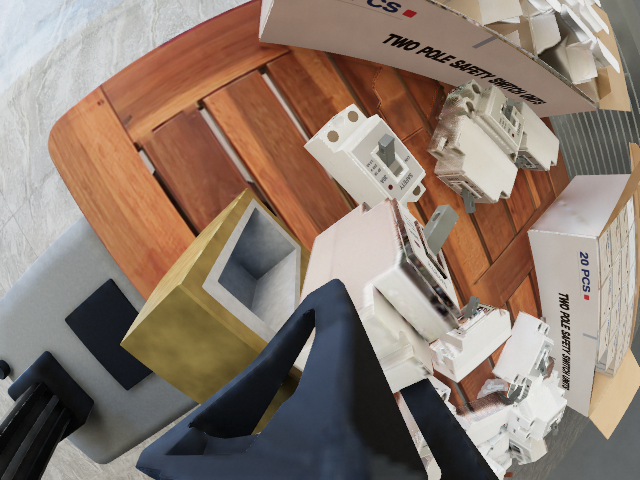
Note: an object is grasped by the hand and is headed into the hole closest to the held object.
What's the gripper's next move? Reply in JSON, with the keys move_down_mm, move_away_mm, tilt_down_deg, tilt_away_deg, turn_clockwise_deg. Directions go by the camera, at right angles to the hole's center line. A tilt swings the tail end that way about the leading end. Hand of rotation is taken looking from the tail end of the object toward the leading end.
{"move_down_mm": -33.8, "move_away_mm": 4.3, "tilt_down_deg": -2, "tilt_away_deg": 9, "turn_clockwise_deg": -1}
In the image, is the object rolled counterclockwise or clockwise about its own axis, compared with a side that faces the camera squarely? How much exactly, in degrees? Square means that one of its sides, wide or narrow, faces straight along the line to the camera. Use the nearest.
Counterclockwise, 32.6 degrees
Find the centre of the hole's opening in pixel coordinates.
(269, 262)
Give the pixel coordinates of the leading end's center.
(332, 311)
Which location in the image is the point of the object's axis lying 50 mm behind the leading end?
(431, 247)
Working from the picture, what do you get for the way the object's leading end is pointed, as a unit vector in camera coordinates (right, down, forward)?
[-0.73, 0.55, 0.40]
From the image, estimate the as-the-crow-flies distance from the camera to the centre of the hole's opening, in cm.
14.4 cm
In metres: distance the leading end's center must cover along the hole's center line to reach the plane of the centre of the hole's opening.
0.0118 m
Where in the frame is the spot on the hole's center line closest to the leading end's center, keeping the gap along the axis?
(288, 247)
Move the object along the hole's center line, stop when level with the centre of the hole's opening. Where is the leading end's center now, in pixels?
(311, 325)
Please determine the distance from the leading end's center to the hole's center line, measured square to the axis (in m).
0.0341 m
